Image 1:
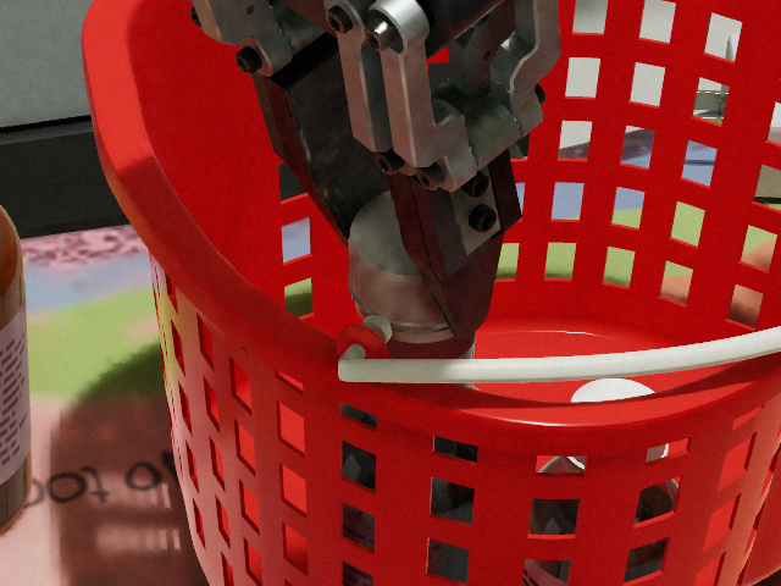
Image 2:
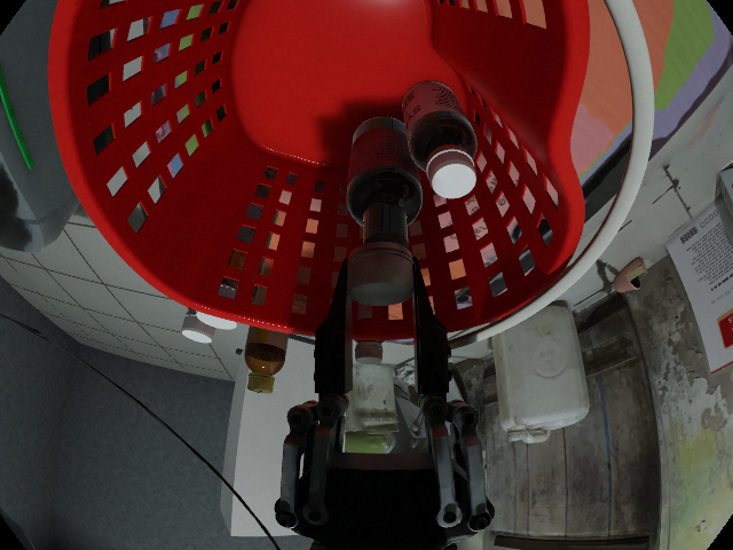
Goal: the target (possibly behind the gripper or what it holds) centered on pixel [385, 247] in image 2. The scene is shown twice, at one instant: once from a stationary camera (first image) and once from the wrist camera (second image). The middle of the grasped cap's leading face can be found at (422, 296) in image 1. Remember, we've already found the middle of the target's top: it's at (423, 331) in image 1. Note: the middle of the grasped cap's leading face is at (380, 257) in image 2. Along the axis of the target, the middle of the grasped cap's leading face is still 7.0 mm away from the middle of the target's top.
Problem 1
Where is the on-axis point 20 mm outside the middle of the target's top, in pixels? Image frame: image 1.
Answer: (428, 255)
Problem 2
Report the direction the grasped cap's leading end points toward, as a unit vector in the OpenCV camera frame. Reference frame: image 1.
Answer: [0.06, 0.72, 0.69]
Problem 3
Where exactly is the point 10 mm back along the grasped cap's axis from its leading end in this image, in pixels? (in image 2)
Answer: (380, 276)
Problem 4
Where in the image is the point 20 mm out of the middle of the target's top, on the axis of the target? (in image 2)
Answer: (386, 283)
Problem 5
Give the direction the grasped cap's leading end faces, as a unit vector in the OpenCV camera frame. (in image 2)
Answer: [0.01, -0.90, 0.43]
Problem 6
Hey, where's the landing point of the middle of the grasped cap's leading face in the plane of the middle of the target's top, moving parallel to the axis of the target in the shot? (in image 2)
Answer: (380, 245)
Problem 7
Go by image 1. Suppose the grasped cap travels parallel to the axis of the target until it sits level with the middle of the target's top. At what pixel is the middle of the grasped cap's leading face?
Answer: (421, 322)
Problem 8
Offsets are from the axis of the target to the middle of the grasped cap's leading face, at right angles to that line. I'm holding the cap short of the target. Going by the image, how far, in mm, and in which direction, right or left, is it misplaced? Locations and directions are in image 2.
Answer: 2.5 mm, left
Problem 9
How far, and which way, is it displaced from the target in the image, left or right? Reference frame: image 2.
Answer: 2.5 mm left
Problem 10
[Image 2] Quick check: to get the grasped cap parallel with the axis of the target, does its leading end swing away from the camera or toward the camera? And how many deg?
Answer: Away, 8°
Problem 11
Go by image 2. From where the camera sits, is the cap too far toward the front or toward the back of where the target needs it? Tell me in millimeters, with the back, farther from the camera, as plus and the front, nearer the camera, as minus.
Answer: -1.5 mm
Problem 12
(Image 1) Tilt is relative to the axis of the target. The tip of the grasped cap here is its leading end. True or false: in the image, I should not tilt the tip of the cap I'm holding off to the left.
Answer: False
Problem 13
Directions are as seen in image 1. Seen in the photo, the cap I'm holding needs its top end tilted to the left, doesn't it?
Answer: No
